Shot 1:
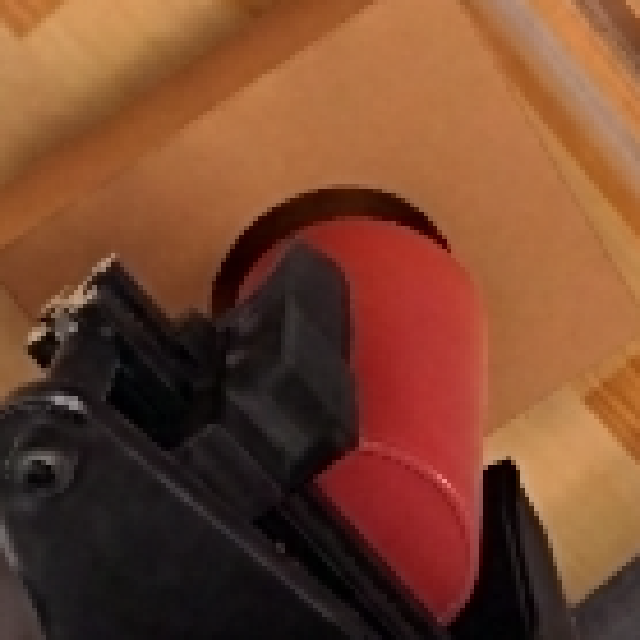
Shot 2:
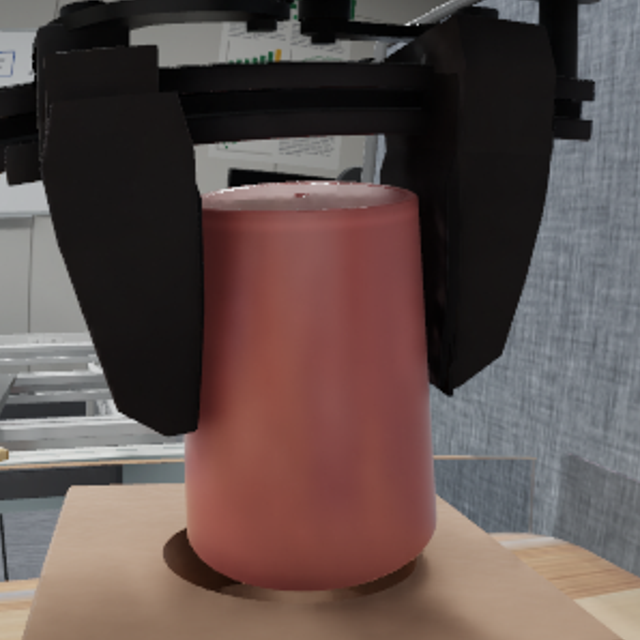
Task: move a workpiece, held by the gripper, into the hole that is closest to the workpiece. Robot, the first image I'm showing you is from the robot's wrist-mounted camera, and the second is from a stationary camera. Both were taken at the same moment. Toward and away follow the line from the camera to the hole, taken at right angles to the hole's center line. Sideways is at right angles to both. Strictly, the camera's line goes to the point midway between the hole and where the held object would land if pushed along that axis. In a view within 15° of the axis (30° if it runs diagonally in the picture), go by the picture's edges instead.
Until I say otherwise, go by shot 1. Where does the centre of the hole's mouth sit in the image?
(335, 304)

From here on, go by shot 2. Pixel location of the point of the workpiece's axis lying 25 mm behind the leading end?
(305, 376)

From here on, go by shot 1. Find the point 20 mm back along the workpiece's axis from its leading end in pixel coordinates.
(355, 403)

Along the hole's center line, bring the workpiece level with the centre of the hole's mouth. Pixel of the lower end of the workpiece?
(351, 317)

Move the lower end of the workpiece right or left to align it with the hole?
left

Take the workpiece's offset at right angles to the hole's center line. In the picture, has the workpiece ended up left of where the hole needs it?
No

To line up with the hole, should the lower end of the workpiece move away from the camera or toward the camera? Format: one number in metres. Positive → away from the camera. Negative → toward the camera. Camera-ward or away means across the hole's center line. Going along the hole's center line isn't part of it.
-0.004

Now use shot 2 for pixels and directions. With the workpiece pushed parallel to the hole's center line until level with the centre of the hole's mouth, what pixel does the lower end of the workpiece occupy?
(310, 547)

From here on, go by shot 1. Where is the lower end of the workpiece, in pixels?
(359, 334)

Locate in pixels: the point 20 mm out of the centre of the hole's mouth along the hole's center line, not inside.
(364, 367)

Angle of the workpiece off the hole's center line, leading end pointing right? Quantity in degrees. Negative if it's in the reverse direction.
14.0

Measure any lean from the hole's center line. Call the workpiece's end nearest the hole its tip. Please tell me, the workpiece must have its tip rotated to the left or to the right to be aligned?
To the left.

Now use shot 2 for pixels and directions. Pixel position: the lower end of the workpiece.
(311, 515)

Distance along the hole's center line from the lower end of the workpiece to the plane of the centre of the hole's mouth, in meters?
0.006 m

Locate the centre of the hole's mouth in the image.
(289, 550)

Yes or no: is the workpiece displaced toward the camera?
No
